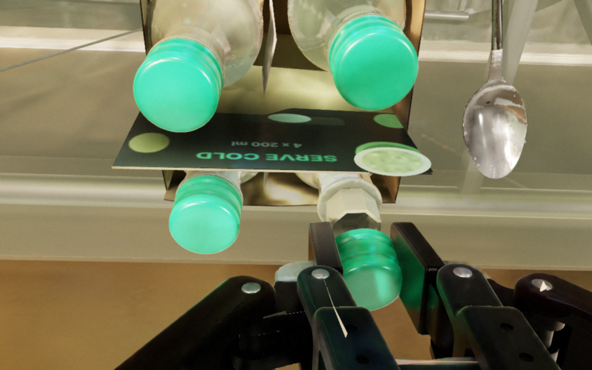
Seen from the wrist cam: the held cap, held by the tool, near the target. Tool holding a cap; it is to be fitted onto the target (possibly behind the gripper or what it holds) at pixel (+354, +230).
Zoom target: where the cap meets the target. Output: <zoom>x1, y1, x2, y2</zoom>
<zoom>300, 180, 420, 300</zoom>
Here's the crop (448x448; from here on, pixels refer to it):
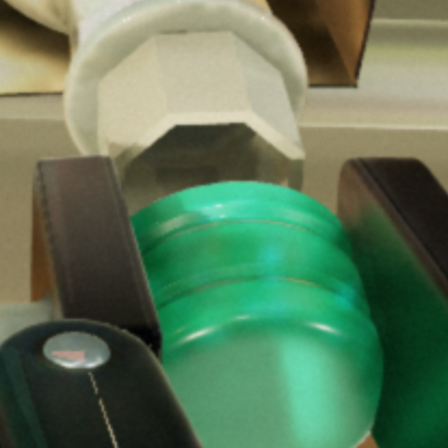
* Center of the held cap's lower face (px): (220, 271)
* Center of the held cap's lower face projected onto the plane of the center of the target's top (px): (208, 217)
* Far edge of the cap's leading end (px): (239, 354)
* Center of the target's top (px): (205, 189)
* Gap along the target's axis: 8.2 mm
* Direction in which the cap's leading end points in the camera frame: [-0.05, -0.63, 0.78]
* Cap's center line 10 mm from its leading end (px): (237, 352)
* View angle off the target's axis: 40 degrees
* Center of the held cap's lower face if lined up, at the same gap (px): (217, 243)

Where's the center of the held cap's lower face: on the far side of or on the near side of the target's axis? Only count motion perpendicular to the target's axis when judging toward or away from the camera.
Far side

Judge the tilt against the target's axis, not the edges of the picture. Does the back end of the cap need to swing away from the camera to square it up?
No

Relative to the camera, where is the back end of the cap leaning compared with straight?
Away from the camera
